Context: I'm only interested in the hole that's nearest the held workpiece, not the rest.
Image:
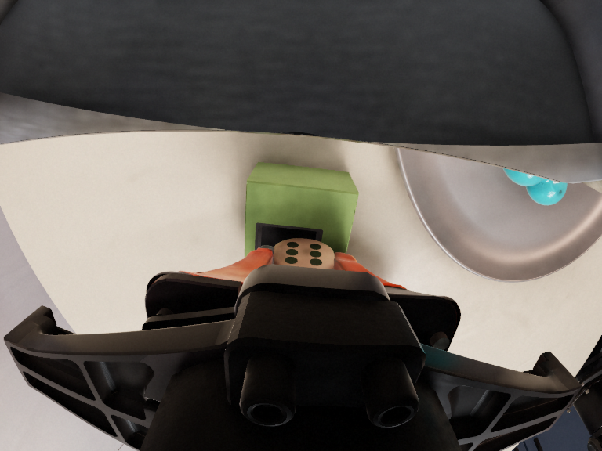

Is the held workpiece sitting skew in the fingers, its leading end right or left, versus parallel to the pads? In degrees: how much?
Hard to tell from this view: probably between 9° left and 26° right. I'd look again from closer, or from another side.

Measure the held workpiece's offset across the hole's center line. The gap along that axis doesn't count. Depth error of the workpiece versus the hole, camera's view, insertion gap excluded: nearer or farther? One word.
farther

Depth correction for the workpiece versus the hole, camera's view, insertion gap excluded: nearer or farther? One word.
nearer

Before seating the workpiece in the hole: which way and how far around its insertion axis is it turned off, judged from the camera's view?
counterclockwise 2°

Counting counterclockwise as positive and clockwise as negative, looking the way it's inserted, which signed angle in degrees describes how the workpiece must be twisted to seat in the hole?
-2°

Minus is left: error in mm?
8.0 mm

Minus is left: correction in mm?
-8.0 mm

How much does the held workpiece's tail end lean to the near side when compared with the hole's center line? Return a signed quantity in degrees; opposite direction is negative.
-1

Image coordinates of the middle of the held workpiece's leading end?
[302, 262]

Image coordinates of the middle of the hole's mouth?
[286, 255]

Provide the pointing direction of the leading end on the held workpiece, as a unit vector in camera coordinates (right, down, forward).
[0.02, -0.46, 0.89]

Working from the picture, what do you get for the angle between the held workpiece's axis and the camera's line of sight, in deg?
35°

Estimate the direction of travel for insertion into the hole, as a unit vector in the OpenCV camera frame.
[0.01, -0.45, 0.89]

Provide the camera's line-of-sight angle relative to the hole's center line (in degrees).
33°

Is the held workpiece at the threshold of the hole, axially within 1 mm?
yes

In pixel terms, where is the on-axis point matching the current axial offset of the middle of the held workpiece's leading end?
[286, 256]

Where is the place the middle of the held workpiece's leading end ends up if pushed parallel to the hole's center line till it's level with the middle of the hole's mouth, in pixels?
[302, 261]
